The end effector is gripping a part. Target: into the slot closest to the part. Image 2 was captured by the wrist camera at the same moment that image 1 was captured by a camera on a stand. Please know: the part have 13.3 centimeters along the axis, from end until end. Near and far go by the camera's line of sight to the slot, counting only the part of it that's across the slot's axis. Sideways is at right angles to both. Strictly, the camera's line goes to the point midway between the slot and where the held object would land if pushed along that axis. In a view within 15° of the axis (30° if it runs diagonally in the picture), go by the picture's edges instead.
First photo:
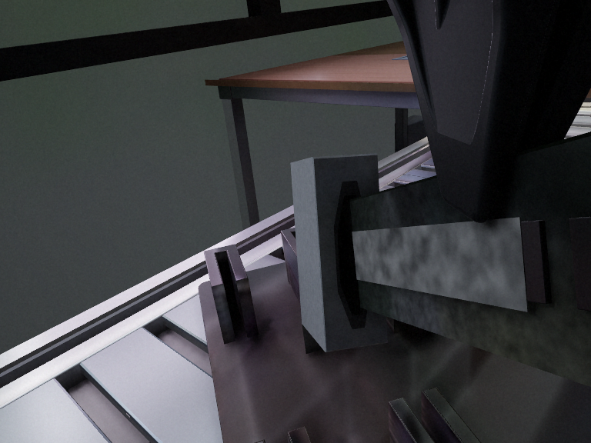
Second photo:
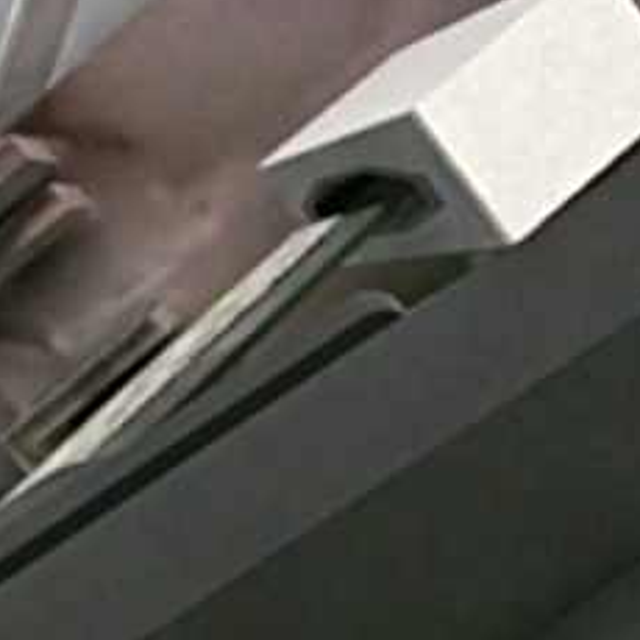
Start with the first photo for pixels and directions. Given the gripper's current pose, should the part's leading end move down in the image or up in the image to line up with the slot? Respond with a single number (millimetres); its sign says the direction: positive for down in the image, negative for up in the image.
+1.2
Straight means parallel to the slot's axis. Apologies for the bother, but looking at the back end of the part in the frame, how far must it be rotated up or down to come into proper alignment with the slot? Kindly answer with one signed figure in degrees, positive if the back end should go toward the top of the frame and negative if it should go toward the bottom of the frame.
-7°
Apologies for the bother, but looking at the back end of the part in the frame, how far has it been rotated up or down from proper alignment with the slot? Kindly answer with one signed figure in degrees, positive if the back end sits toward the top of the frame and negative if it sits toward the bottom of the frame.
+7°
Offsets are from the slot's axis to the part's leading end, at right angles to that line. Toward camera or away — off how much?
1.0 mm toward the camera.
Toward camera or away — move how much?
1.0 mm away from the camera.
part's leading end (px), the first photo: [357, 253]
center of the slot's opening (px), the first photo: [353, 255]
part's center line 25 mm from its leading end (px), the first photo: [395, 254]
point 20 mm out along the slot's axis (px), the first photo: [379, 266]
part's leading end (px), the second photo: [341, 222]
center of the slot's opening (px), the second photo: [363, 204]
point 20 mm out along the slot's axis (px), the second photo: [257, 293]
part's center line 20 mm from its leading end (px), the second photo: [241, 315]
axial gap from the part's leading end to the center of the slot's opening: 4.8 mm
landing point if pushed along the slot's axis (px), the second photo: [366, 200]
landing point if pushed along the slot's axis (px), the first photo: [351, 251]
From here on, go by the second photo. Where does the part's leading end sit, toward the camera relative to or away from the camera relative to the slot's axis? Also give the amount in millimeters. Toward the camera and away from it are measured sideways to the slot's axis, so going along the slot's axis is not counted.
1.5 mm toward
